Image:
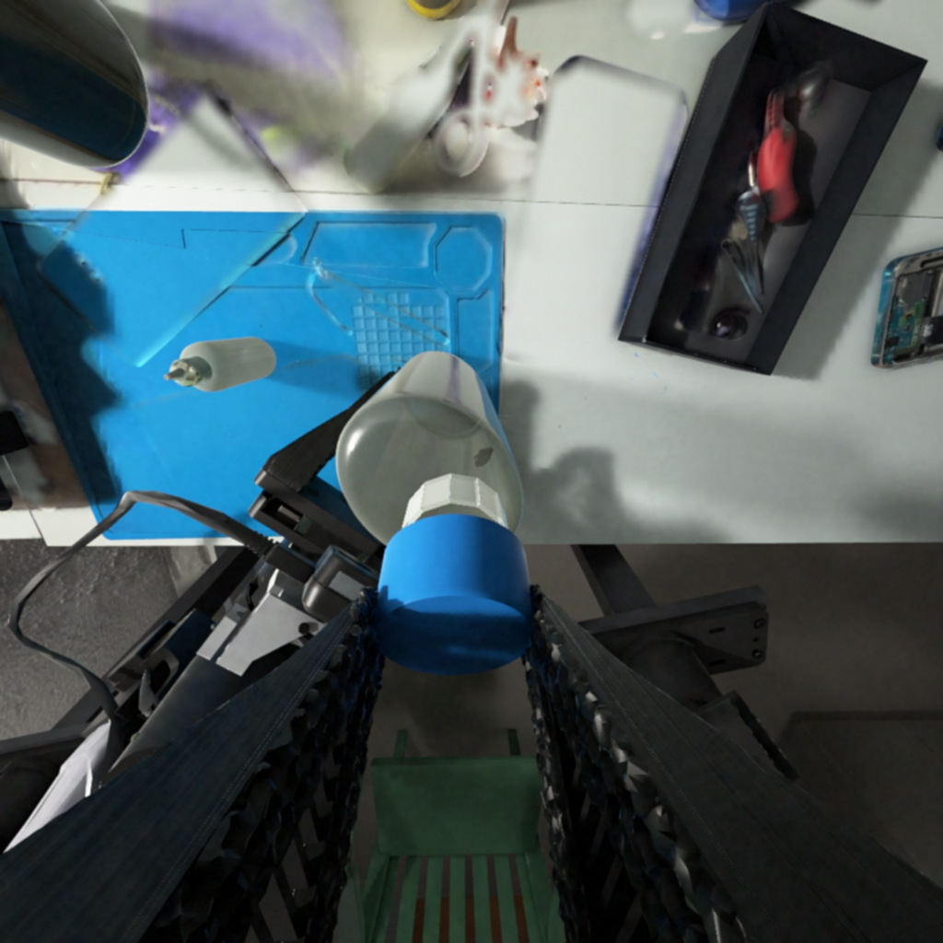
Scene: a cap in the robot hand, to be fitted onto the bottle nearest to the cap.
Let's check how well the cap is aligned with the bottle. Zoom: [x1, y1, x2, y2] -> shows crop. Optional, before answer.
[330, 450, 560, 680]
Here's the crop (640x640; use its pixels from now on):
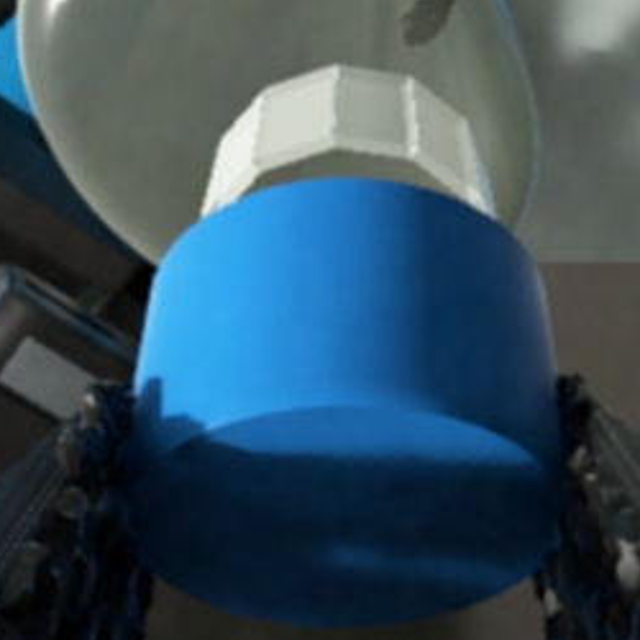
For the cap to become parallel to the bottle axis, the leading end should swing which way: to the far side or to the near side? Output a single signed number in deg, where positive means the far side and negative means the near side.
17
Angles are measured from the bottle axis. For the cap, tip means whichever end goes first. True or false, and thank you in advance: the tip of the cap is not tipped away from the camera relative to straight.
True
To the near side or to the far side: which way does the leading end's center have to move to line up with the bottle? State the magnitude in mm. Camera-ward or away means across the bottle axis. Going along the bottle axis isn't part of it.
0.0 mm
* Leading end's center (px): (349, 315)
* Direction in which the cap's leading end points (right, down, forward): [-0.03, -0.64, 0.77]
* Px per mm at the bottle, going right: 9.7
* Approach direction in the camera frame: [-0.03, -0.38, 0.93]
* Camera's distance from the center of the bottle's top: 11.3 cm
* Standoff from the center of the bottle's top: 6.6 mm
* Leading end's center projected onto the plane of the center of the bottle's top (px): (349, 277)
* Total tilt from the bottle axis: 17°
